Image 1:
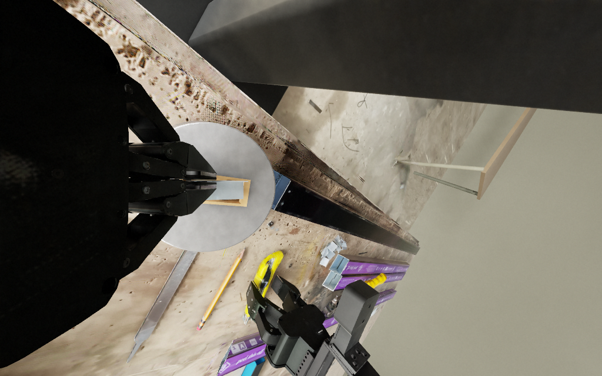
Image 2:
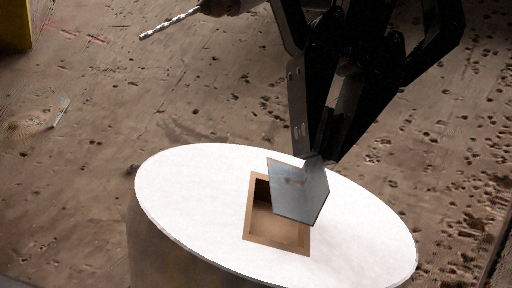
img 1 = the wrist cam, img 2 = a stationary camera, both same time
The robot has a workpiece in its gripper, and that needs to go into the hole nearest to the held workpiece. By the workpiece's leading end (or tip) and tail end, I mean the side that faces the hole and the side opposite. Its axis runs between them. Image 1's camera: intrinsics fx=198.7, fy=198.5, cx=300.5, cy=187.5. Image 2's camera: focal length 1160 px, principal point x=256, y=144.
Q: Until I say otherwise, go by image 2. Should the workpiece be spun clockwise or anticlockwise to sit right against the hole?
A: clockwise

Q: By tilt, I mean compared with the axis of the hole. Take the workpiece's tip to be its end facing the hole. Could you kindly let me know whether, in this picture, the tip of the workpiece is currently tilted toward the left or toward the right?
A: The tip is tilted toward the left.

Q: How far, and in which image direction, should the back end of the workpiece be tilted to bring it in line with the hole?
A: 7° to the left

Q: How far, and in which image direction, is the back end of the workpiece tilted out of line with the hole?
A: 7° to the right

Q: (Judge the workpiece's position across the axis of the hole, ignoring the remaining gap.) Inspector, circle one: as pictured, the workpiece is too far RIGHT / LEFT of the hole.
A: Right

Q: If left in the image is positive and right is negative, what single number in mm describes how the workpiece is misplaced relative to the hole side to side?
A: -1.5 mm
